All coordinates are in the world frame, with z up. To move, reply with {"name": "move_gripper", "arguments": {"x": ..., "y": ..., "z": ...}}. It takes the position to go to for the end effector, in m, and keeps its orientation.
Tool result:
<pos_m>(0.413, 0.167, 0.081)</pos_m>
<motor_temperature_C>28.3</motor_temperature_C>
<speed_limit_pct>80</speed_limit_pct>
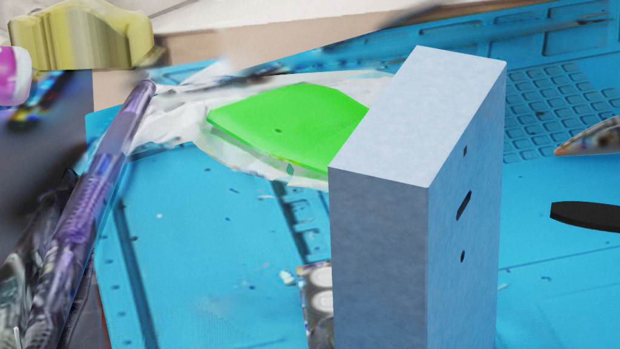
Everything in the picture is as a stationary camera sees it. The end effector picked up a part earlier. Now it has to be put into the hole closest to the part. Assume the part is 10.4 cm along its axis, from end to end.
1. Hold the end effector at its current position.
{"name": "move_gripper", "arguments": {"x": 0.413, "y": 0.167, "z": 0.081}}

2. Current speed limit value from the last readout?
80%
